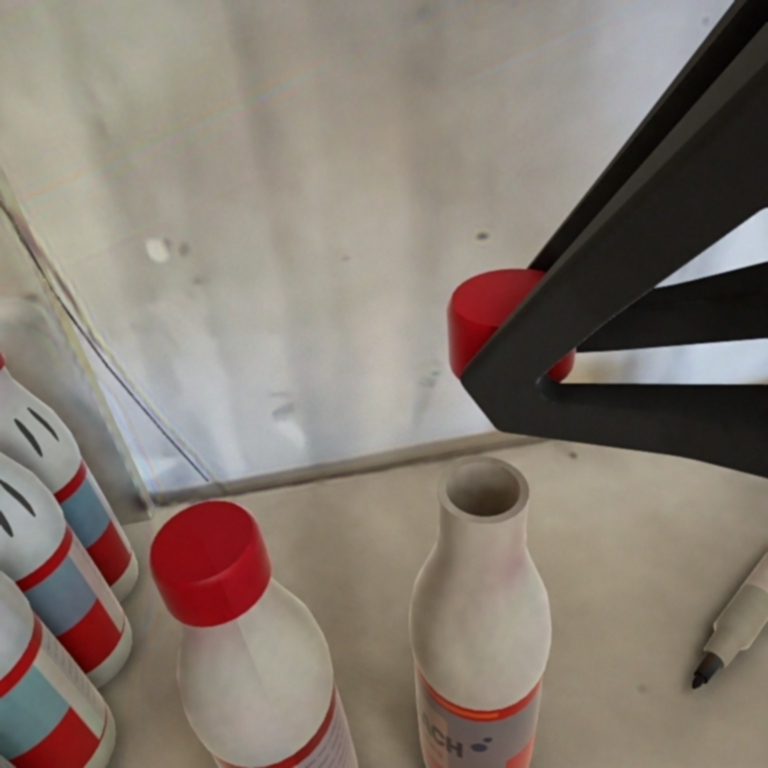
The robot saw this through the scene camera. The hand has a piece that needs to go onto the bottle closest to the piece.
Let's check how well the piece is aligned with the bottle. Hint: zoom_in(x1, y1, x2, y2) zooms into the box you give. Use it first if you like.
zoom_in(340, 280, 670, 610)
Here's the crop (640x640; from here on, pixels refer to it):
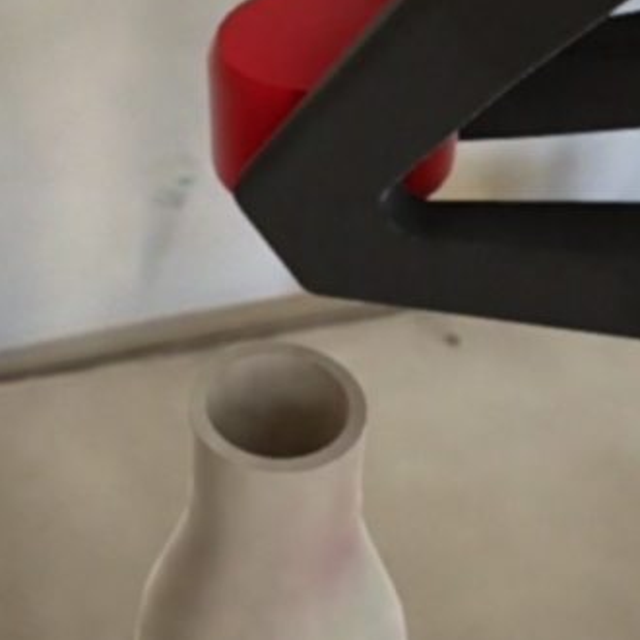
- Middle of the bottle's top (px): (276, 403)
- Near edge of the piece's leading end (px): (329, 225)
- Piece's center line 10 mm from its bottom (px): (330, 68)
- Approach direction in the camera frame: [0.08, 0.80, 0.59]
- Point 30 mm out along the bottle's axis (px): (282, 204)
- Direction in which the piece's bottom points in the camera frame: [0.13, 0.79, 0.60]
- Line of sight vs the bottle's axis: 43°
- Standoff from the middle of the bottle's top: 33.6 mm
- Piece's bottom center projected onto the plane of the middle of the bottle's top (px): (317, 376)

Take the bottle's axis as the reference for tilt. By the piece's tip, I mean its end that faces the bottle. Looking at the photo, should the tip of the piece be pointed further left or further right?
It should be pointed further left.

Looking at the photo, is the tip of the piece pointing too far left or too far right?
It's pointing too far right.

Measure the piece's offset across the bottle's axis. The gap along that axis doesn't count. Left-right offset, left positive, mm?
-4.6 mm

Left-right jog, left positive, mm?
4.6 mm

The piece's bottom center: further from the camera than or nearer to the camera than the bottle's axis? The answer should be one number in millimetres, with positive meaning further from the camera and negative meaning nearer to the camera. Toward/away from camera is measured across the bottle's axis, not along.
5.0

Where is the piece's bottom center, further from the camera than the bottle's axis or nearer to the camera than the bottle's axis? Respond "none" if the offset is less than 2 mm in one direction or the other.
Further
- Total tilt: 3°
